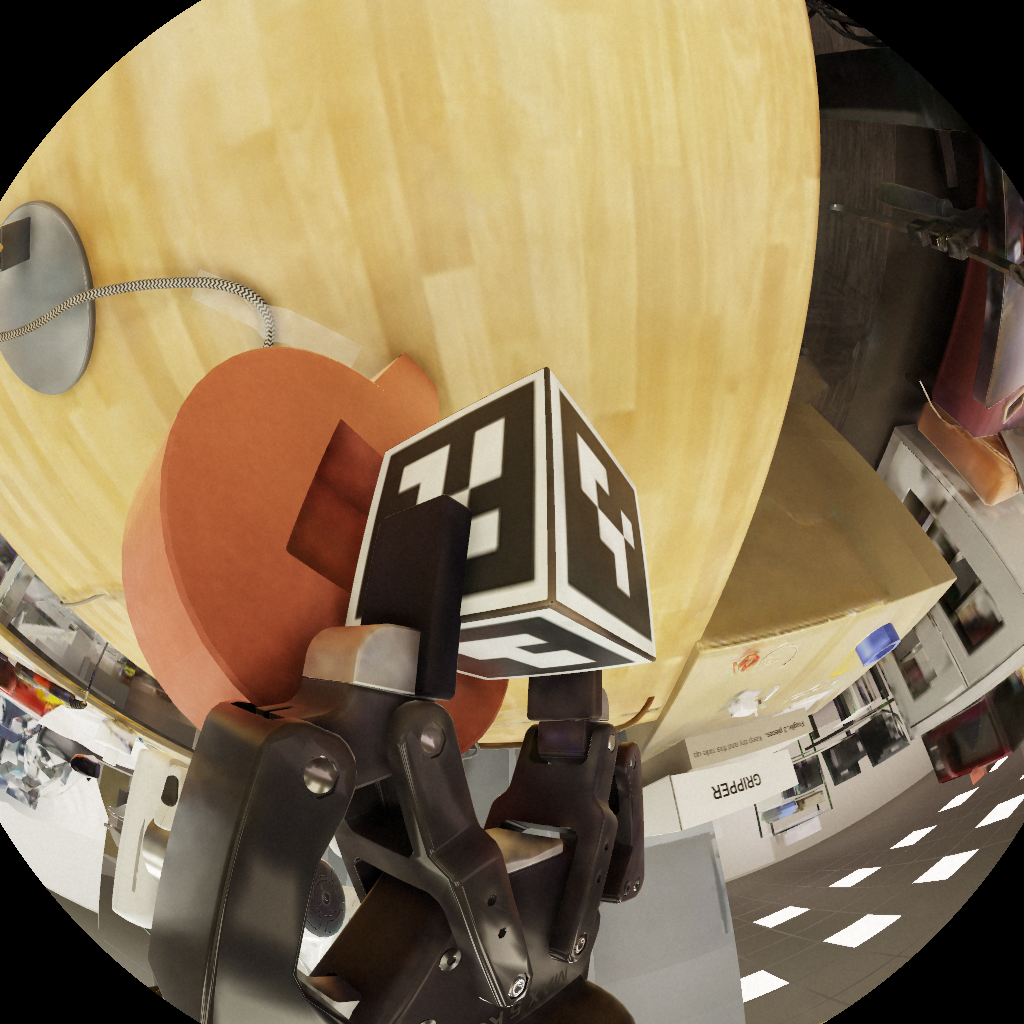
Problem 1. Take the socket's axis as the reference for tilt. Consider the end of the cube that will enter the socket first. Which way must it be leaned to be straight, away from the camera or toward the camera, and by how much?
Toward the camera, 11.1°
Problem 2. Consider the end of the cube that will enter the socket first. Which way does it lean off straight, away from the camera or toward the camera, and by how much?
Away from the camera, 11.1°
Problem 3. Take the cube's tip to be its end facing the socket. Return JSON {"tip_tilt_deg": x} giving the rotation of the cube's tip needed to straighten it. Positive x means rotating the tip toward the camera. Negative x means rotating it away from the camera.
{"tip_tilt_deg": 11.1}
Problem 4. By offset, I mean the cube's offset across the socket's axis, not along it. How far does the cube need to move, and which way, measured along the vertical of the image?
18.8 mm toward the top
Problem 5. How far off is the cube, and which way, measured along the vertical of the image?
18.8 mm toward the bottom
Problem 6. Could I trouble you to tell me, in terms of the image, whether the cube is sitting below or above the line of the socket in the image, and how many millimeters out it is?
Below, 18.8 mm
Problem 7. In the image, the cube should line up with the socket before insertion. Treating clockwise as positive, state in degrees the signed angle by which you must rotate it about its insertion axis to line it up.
+8.1°
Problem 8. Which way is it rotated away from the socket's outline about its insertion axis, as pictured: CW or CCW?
CCW
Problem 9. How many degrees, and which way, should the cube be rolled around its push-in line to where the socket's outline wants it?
8.1° clockwise.
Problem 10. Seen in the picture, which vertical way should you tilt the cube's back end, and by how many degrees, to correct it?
Up, 7.8°
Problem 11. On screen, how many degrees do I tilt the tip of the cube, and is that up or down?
7.8°, down
